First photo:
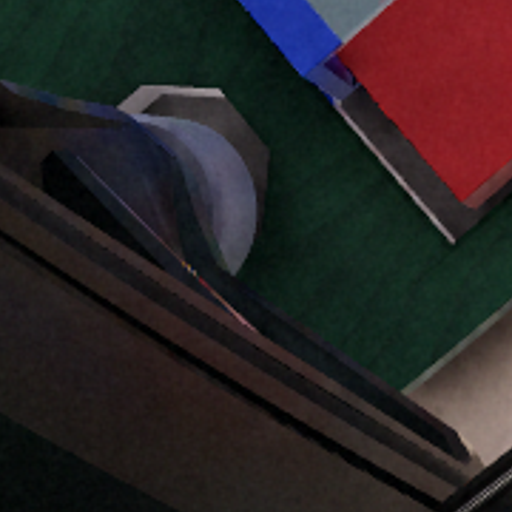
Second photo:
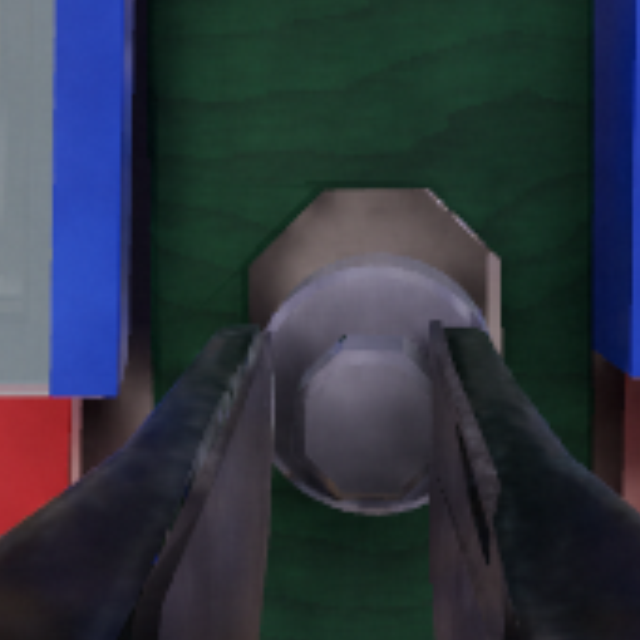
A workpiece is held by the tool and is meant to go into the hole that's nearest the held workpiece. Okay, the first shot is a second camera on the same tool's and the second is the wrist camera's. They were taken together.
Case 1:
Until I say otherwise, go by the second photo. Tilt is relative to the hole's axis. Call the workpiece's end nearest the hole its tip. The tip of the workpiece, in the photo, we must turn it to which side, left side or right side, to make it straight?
left
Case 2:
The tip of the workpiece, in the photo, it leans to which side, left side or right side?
right
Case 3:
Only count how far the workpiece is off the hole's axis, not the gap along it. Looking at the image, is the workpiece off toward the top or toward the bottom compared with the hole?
It's off toward the bottom of the image.
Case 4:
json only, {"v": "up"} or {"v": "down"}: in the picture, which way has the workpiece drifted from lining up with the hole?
{"v": "down"}
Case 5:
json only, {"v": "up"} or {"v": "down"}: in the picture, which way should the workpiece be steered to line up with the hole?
{"v": "up"}
